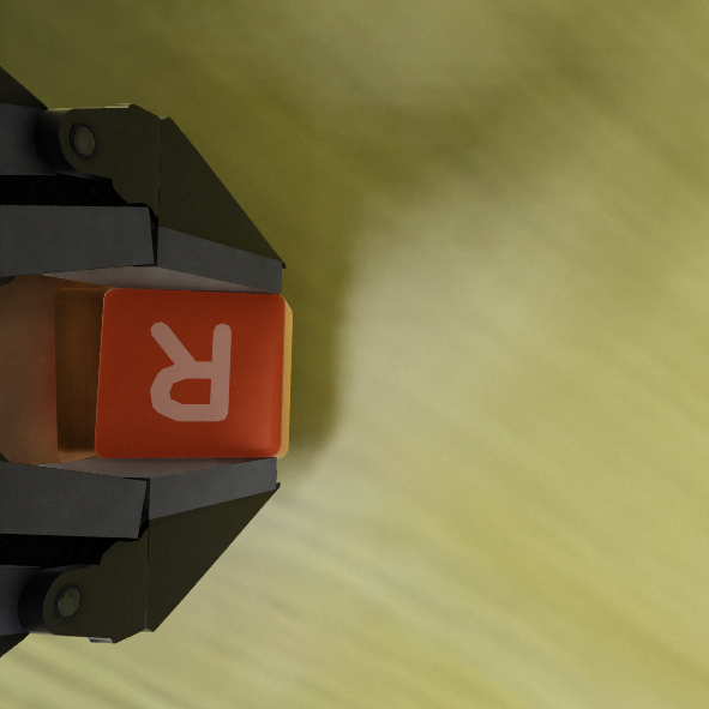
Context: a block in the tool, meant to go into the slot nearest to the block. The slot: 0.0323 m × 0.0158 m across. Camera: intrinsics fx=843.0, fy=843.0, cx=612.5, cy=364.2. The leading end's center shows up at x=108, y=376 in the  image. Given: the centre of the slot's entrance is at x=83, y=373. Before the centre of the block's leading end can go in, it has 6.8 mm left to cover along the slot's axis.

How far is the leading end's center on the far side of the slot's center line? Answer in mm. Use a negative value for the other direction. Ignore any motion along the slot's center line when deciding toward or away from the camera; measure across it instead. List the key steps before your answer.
Leading end at x=108, y=376, slot at x=83, y=373
Gap along the axis ≈ 6.8 mm
Pushed straight in, it lands at x=72, y=374
Its miss has a component of 11.4 px toward the camera
Scale that way ≈ 3.44 px/mm
Offset = 11.4 / 3.44 = 3.3 mm
Final answer: -3.3
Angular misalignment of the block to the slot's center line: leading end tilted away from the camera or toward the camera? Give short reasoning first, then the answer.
If it were straight, the block would be seen about 59° from end-on
It's seen about 73° from end-on
Its back end leans 73 - 59 = 14° away from the camera, so its leading end points toward the camera
Final answer: toward
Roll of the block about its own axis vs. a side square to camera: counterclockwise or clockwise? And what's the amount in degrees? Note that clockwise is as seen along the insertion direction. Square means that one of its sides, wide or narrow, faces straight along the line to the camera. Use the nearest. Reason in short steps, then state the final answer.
Across its leading end, its midline runs from x=103, y=459 to x=113, y=294
Square to the camera, that would run from x=107, y=459 to x=110, y=293
So it's rolled about 7° clockwise
Final answer: clockwise, 7 degrees
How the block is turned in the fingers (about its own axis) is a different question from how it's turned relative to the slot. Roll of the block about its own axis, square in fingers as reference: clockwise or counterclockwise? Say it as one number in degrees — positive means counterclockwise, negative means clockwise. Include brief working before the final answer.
Across its leading end, its midline runs from x=103, y=459 to x=113, y=294
Square in the fingers, that would run from x=107, y=459 to x=110, y=293
So it's rolled about 7° clockwise
Final answer: -7
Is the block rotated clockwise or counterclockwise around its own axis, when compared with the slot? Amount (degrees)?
clockwise, 13 degrees
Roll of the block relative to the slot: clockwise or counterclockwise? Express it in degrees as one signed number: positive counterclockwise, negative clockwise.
-13
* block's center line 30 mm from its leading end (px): x=281, y=377
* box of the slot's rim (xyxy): [53, 287, 110, 466]
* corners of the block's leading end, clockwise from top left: x=100, y=286, x=125, y=302, x=116, y=460, x=89, y=458
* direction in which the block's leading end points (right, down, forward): [-0.97, -0.01, -0.24]
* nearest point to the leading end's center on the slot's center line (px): x=119, y=374
